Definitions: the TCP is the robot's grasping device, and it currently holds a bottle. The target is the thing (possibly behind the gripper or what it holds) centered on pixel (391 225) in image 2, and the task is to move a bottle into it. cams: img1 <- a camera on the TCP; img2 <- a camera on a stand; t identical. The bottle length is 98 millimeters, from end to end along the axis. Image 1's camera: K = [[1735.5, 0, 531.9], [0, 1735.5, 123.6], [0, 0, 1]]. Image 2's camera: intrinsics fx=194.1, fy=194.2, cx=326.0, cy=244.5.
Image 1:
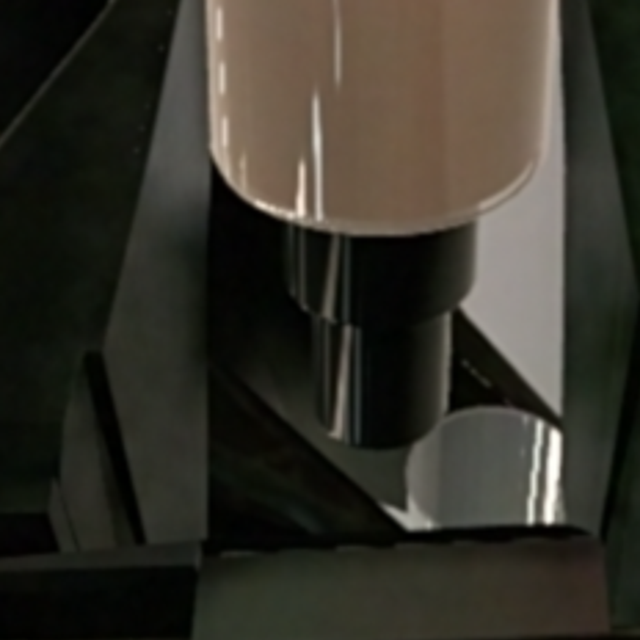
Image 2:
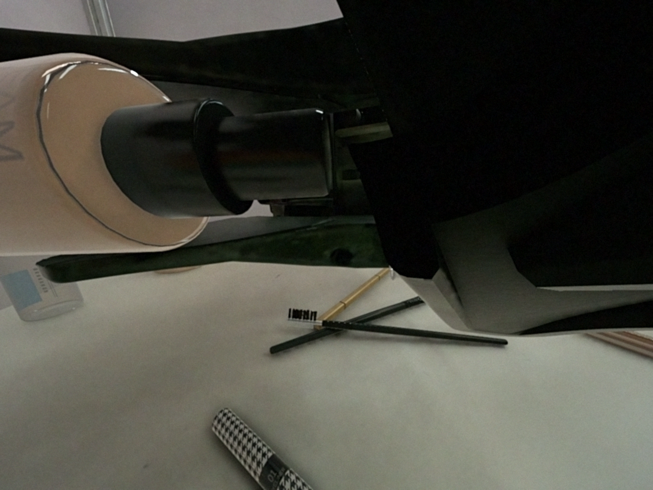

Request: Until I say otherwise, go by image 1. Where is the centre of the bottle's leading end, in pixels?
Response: (380, 412)
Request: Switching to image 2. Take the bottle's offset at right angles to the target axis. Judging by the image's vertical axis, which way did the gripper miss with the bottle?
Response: Up
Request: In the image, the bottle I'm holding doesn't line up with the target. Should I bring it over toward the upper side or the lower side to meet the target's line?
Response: lower
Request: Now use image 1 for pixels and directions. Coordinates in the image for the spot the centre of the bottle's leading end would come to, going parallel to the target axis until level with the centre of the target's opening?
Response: (377, 477)
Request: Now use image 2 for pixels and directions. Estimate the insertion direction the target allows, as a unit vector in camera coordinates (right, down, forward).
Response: [0.97, 0.00, -0.26]
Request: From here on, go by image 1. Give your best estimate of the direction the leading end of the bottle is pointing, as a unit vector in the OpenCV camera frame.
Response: [-0.05, 0.86, 0.50]
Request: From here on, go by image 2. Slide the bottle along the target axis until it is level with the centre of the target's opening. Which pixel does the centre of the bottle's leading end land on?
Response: (392, 147)
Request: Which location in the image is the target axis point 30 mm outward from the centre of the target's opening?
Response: (264, 228)
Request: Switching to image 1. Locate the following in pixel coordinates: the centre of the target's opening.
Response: (494, 473)
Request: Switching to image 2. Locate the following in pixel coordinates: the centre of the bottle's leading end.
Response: (328, 155)
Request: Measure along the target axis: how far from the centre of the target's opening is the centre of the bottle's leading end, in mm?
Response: 12.5 mm
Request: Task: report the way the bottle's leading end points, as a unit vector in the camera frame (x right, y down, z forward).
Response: [0.99, -0.03, -0.10]
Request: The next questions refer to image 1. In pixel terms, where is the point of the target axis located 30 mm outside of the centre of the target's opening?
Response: (511, 308)
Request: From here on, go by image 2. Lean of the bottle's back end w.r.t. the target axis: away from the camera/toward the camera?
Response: toward
